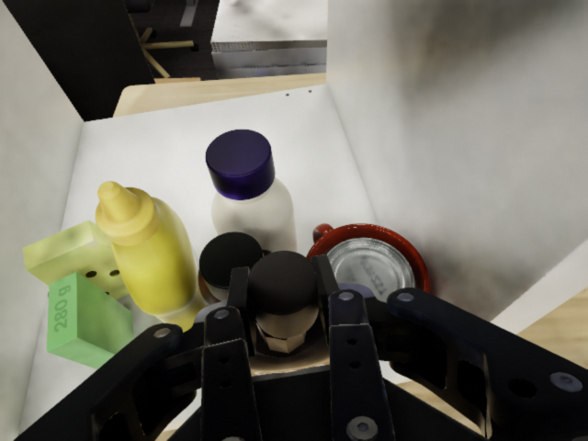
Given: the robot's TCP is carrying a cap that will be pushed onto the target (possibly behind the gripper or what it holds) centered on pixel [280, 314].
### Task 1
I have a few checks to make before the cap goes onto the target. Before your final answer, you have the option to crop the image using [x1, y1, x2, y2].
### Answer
[220, 260, 350, 390]
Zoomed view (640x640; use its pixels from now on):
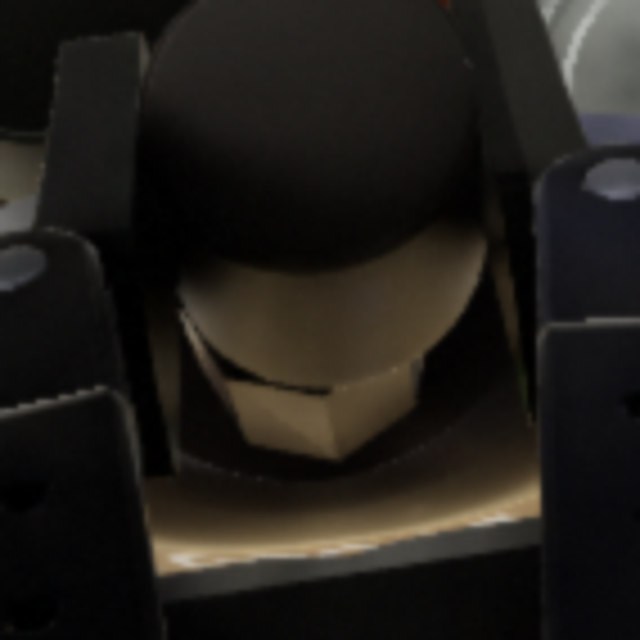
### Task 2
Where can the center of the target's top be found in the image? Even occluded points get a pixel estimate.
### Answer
(300, 268)
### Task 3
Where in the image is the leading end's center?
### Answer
(328, 230)
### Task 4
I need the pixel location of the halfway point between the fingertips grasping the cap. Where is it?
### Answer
(312, 98)
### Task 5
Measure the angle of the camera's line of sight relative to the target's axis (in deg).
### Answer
20.5
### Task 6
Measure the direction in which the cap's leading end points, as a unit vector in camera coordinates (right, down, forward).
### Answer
[0.05, 0.61, 0.79]
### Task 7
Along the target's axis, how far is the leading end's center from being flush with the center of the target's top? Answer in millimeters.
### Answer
9.0 mm
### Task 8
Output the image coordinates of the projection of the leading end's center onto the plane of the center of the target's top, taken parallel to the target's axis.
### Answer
(334, 264)
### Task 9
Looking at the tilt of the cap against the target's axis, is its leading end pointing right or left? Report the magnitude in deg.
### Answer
1.1 degrees left
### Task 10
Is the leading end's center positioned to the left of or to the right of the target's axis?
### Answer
right
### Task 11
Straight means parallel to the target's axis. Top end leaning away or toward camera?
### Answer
away
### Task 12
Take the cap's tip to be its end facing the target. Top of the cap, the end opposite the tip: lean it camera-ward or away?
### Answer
Camera-ward
